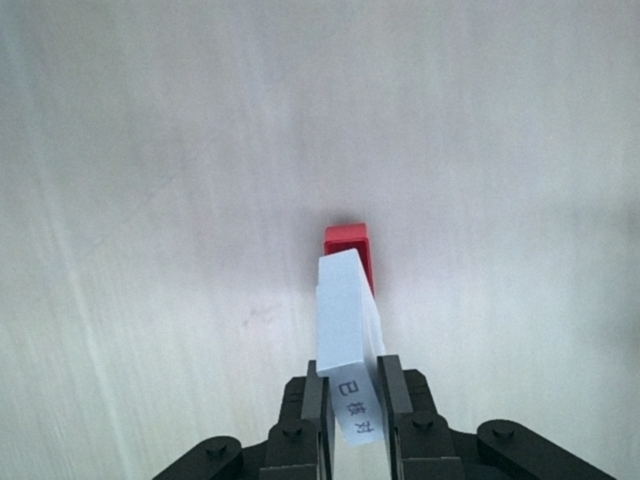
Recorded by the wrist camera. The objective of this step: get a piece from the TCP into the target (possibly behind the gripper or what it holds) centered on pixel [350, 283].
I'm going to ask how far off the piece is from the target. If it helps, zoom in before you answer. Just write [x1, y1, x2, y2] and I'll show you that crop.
[220, 180, 470, 430]
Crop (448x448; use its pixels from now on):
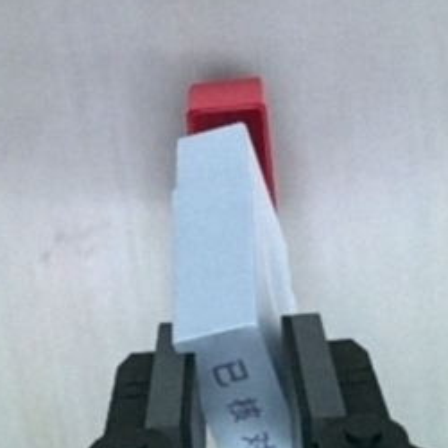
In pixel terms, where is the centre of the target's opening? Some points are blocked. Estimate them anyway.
(234, 185)
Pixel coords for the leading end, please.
(233, 194)
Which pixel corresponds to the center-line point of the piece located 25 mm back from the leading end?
(236, 266)
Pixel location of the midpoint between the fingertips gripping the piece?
(243, 386)
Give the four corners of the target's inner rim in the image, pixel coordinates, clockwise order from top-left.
(190, 114), (261, 106), (276, 254), (207, 260)
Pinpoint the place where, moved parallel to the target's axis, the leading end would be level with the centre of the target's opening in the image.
(233, 186)
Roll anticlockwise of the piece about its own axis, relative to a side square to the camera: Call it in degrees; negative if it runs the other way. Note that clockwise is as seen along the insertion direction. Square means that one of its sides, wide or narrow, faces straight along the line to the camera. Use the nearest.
14.2
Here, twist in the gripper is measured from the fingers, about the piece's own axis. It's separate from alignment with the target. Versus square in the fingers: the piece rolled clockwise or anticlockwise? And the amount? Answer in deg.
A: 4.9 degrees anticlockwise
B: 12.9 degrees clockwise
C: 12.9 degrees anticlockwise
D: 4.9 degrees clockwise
C
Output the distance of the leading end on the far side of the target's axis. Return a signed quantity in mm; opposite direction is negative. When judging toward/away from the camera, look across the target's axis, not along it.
0.2
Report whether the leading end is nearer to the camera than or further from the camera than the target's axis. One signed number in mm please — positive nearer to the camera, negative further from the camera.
-0.2
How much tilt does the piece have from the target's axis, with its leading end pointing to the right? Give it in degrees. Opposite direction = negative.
-0.9
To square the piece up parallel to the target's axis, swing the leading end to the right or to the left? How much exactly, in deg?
0.9 degrees right
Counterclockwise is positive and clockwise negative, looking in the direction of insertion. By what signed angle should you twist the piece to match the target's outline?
-10.8°
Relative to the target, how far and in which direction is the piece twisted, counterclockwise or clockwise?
It's twisted 10.8° counterclockwise.
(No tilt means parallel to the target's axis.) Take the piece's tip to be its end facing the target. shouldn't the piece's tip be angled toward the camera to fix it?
no
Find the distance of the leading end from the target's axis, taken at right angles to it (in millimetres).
0.3
